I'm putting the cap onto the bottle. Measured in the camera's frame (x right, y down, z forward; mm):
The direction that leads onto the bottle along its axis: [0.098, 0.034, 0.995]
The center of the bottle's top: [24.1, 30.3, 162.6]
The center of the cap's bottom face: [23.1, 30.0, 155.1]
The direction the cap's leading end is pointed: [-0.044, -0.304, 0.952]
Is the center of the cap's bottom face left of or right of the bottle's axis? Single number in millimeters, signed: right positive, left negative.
0
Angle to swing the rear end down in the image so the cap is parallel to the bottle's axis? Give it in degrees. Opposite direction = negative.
-20
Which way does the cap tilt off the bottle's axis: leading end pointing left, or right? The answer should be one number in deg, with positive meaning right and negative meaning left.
-8
